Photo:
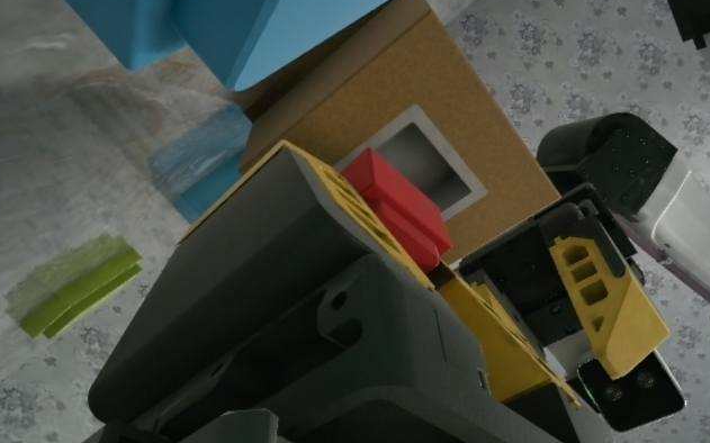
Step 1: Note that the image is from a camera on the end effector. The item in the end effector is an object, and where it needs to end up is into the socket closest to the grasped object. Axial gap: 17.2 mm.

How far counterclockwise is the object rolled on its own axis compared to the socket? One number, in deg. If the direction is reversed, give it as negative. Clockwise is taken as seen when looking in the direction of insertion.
+5

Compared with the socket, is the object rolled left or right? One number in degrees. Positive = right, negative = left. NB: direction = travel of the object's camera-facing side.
-5

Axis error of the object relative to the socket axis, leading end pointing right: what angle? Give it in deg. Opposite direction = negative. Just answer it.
-1

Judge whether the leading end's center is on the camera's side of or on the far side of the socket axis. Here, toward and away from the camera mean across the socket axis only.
camera's side

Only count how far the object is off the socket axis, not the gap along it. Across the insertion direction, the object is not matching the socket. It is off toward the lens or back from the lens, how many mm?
Toward the lens, 5.2 mm.

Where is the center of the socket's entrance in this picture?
(401, 188)

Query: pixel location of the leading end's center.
(368, 211)

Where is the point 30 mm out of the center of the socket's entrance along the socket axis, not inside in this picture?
(413, 244)

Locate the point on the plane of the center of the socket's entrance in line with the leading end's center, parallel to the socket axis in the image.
(365, 181)

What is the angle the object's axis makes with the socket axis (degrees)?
1
